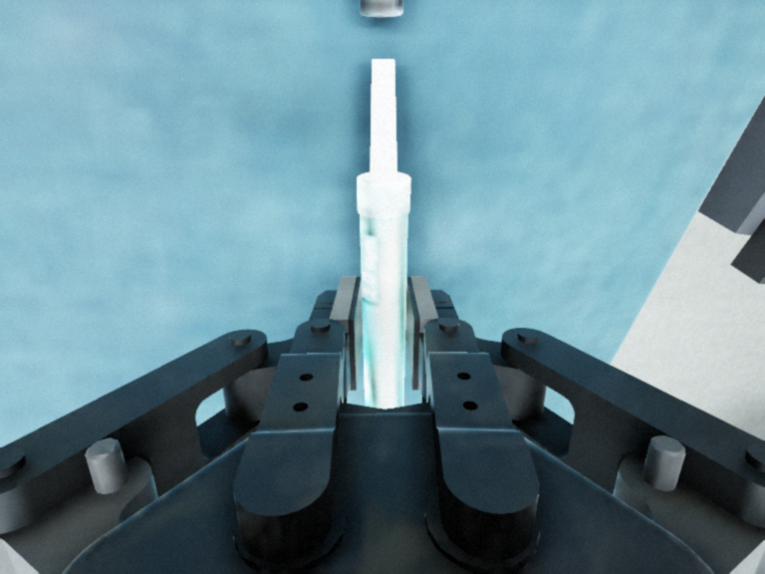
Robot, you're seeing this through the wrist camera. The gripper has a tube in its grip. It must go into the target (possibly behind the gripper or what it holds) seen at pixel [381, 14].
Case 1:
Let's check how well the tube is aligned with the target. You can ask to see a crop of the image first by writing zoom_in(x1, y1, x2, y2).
zoom_in(310, 0, 510, 200)
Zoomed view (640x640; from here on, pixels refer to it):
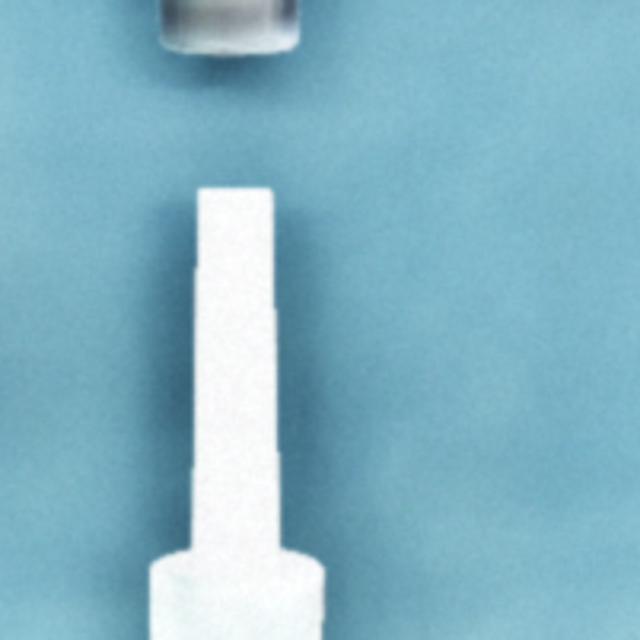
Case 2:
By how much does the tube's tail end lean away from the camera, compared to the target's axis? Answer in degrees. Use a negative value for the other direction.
-8.8
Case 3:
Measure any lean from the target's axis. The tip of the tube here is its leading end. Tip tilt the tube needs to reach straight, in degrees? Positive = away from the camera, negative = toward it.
-8.8°
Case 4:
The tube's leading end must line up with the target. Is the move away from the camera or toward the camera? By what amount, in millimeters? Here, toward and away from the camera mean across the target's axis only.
Unclear from this view: somewhere between 5 mm toward and 5 mm away. A closer look or another angle would help.
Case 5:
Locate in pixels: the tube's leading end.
[234, 188]
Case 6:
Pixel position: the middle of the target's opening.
[228, 47]
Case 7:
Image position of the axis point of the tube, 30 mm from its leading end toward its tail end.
[235, 556]
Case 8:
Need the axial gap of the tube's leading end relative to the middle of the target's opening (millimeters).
10 mm
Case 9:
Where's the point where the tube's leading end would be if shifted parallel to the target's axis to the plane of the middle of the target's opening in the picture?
[235, 50]
